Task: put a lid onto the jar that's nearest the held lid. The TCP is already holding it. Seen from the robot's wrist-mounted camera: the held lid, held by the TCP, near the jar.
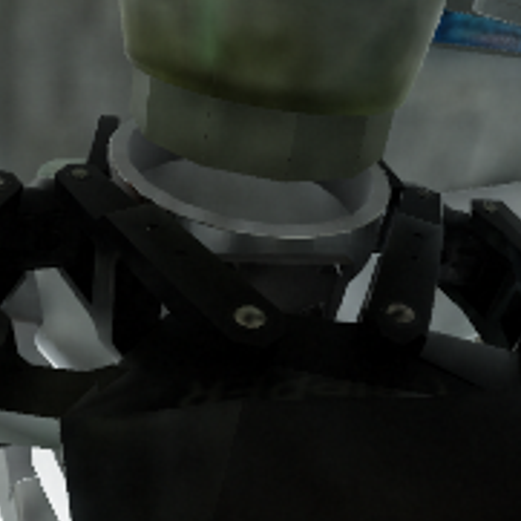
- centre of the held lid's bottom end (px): (252, 155)
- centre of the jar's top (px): (257, 124)
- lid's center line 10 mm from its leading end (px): (246, 188)
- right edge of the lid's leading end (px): (390, 180)
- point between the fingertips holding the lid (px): (227, 143)
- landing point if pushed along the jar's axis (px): (256, 133)
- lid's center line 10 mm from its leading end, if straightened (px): (246, 188)

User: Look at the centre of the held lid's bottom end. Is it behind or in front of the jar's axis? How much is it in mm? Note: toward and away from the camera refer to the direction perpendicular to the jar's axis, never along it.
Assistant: Can't tell exactly from this view: probably between 11.0 mm in front and 1.0 mm in front. I'd look again from closer, or from another side.
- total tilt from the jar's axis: 1°
